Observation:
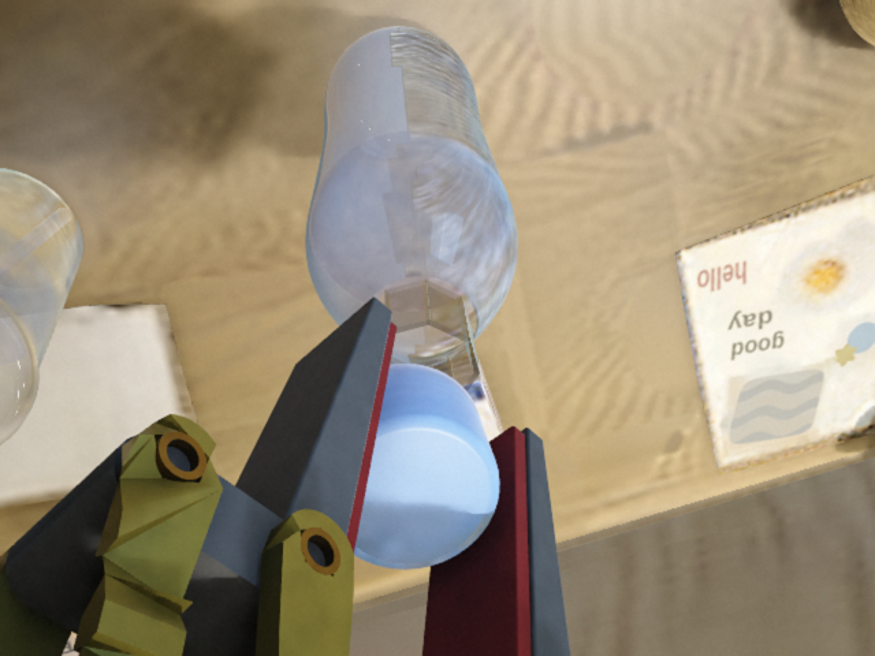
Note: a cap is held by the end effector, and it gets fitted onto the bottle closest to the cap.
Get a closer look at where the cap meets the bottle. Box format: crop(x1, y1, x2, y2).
crop(180, 190, 630, 640)
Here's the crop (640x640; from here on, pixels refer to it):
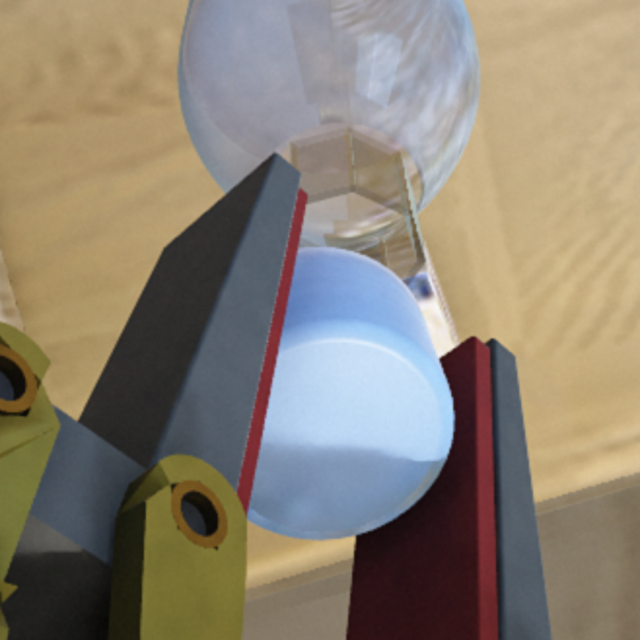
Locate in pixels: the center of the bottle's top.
(344, 255)
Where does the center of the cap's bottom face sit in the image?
(312, 350)
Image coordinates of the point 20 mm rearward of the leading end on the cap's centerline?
(328, 429)
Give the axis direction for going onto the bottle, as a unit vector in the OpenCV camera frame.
[-0.06, -0.53, 0.85]
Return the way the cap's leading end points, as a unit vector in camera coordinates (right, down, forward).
[-0.14, -0.36, 0.92]
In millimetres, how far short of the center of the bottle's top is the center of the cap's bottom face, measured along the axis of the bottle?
30.1 mm
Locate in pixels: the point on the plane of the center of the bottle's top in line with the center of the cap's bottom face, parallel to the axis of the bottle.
(307, 229)
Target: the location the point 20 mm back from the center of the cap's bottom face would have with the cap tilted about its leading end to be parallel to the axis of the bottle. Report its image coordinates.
(316, 454)
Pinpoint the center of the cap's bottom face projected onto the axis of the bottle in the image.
(354, 377)
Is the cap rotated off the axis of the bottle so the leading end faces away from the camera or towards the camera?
away
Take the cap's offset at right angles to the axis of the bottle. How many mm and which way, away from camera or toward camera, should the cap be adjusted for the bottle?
5.3 mm away from the camera.
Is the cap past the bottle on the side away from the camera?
No
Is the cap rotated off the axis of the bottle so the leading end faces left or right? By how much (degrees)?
left, 5°
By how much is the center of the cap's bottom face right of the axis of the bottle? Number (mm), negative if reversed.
-5.6
